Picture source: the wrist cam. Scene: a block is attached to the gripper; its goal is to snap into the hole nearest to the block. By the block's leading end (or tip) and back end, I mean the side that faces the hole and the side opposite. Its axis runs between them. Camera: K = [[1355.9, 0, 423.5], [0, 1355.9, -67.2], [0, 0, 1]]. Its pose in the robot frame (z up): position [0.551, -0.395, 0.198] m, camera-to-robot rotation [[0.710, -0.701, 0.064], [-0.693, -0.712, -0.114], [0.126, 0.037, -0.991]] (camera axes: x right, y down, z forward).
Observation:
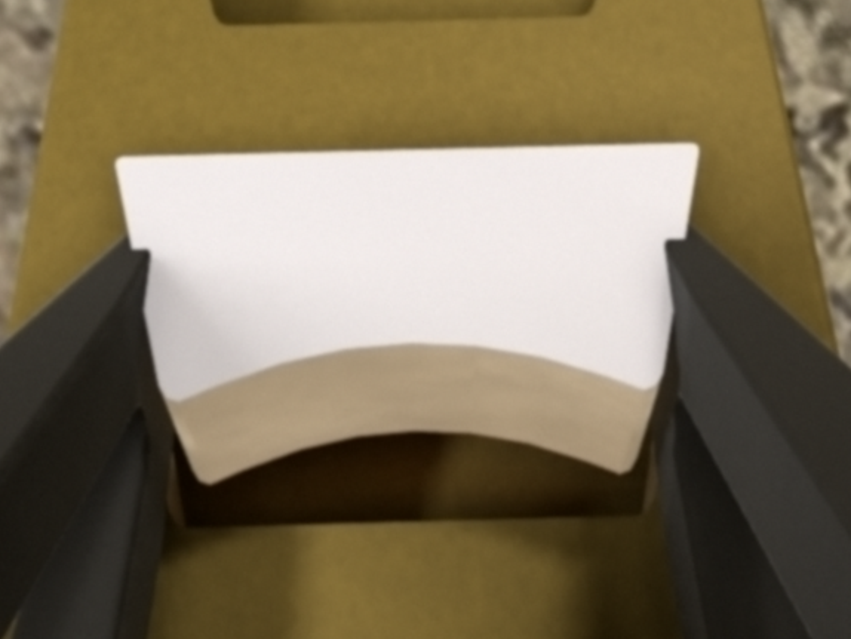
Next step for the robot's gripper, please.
It's lined up and straight, so slide it straight in.
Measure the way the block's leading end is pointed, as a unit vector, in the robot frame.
[-0.40, -0.56, -0.73]
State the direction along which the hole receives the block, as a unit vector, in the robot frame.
[-0.38, -0.54, -0.75]
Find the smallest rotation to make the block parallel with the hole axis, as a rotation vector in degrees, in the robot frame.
[1, -1, 0]
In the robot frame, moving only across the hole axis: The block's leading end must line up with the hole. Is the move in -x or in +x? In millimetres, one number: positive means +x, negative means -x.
-1
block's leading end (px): (413, 359)
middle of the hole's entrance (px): (409, 372)
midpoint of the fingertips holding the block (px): (410, 279)
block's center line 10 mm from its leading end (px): (411, 309)
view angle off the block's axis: 23°
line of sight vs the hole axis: 21°
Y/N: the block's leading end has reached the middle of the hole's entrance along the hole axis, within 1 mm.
yes
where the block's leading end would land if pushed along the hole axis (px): (413, 363)
